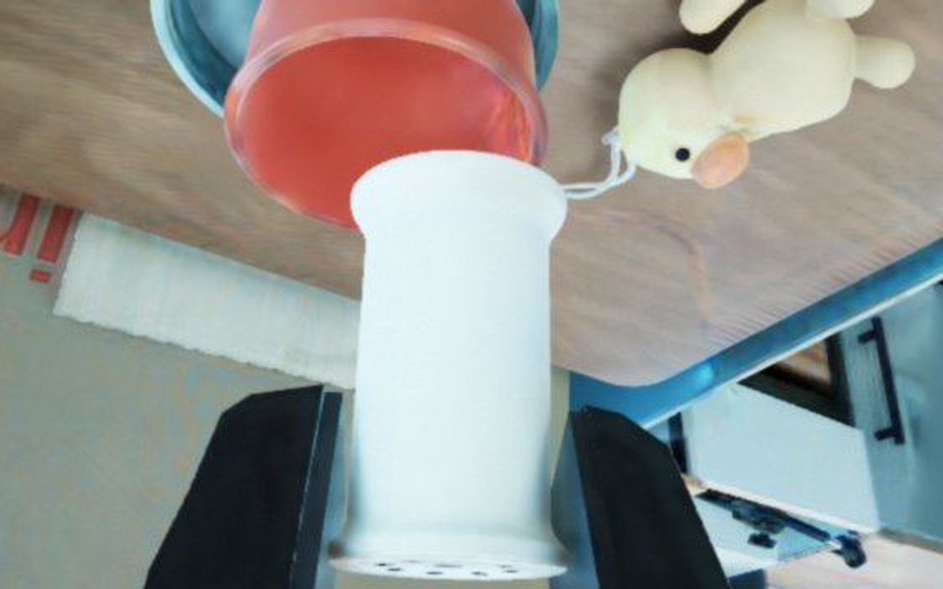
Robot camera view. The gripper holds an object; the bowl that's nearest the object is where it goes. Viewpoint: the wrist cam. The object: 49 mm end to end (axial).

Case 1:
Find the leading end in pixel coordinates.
[458, 202]
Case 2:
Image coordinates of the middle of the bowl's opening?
[387, 146]
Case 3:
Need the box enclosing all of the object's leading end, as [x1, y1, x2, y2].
[351, 148, 566, 246]
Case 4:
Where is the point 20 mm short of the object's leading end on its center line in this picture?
[454, 341]
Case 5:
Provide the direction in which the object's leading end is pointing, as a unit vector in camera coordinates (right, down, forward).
[0.03, -0.95, 0.32]
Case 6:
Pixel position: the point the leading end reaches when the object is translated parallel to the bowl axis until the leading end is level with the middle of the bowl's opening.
[460, 133]
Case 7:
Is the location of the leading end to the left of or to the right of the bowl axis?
right
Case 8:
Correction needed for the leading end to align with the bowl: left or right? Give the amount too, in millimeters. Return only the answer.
10 mm left
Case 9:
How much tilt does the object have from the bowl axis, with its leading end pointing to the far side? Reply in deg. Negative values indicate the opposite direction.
-9
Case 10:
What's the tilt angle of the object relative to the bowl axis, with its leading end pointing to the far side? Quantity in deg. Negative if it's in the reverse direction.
-9
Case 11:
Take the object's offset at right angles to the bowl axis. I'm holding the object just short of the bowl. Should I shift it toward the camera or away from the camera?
I should shift it away from the camera.
